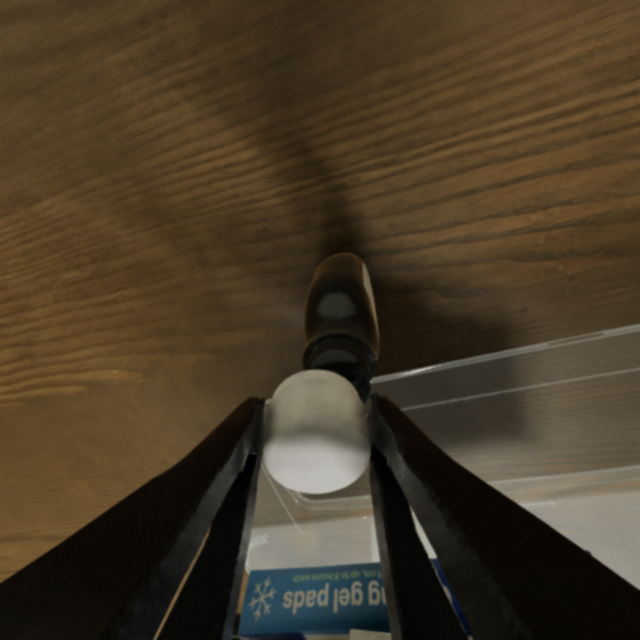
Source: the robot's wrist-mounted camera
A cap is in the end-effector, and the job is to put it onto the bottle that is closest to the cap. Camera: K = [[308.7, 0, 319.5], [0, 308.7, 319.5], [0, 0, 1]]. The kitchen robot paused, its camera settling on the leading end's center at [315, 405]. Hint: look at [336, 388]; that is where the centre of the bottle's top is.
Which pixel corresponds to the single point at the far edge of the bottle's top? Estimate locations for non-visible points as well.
[331, 414]

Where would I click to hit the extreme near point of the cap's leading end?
[320, 369]

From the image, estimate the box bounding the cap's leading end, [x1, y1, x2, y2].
[271, 368, 359, 438]

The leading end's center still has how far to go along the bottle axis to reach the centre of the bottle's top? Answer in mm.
10 mm

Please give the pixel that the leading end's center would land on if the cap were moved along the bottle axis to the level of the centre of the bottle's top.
[319, 386]

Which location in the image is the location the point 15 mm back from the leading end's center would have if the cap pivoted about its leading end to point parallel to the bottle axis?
[309, 441]

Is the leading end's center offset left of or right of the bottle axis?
left

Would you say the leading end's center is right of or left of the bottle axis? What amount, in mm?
6 mm left

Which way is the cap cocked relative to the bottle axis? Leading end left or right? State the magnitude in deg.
8° left

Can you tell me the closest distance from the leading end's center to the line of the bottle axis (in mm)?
6
